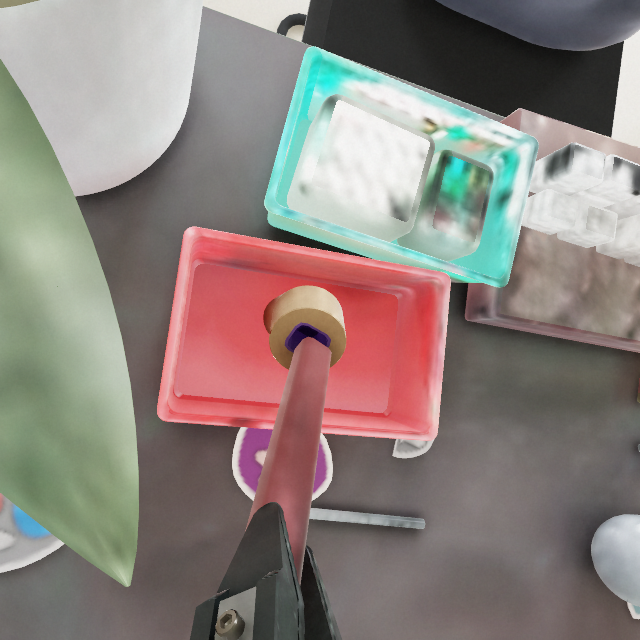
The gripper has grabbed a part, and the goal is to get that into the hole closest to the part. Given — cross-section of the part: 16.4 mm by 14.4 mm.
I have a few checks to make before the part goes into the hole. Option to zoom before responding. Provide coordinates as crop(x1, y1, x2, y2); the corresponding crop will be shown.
crop(240, 260, 400, 420)
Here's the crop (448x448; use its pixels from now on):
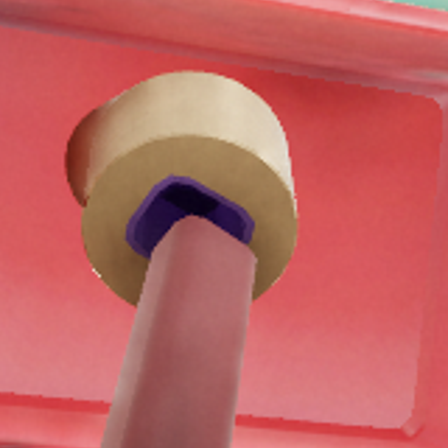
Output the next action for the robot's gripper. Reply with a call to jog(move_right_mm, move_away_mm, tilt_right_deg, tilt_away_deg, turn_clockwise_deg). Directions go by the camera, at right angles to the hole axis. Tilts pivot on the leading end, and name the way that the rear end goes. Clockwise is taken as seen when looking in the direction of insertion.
jog(-2.3, -4.5, 7, 1, -2)
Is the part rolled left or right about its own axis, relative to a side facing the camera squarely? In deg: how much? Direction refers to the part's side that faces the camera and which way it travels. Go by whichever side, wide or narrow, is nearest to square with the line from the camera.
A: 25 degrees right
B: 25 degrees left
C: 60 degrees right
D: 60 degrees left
A
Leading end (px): [203, 260]
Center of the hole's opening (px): [189, 230]
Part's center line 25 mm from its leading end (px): [186, 342]
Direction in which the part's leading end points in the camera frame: [0.09, -0.45, 0.89]
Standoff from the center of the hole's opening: 2.8 mm
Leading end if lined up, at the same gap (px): [189, 239]
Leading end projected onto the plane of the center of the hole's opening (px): [202, 252]
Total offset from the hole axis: 5.0 mm
